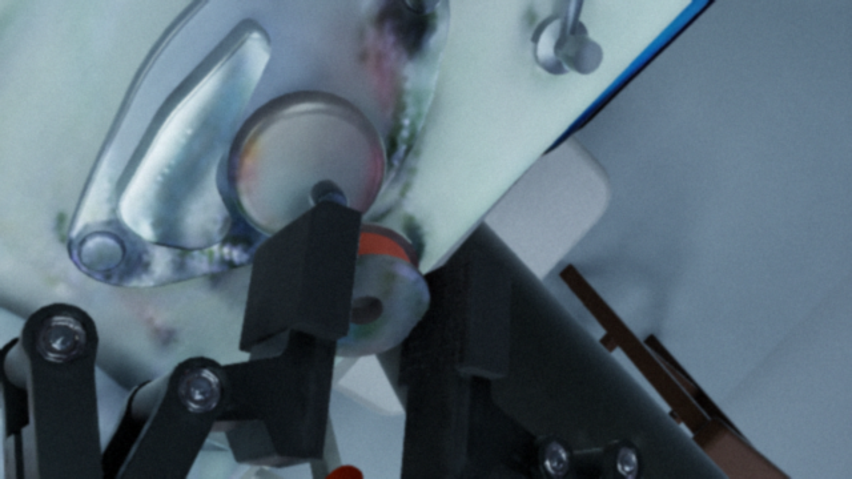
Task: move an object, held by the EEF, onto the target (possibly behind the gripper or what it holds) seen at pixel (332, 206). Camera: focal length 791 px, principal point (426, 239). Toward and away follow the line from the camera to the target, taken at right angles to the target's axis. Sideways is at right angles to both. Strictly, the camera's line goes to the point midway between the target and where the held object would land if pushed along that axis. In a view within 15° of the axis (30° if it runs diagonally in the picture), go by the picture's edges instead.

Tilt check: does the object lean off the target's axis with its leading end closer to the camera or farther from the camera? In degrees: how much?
Closer, 7 deg
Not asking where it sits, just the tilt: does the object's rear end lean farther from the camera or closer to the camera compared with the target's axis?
Farther
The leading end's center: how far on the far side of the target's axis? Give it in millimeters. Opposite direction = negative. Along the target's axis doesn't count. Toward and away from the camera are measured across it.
9.7
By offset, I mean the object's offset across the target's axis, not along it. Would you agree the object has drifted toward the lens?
No
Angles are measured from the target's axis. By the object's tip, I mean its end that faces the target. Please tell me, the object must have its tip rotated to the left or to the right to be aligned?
To the left.
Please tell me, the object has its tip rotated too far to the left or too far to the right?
Too far to the right.
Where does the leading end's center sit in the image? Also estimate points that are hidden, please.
(353, 272)
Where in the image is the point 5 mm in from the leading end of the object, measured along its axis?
(358, 293)
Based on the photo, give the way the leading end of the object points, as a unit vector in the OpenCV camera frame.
[-0.22, -0.63, 0.75]
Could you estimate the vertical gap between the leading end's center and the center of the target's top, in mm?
5.2 mm
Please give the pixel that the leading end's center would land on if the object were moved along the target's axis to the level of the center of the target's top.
(345, 257)
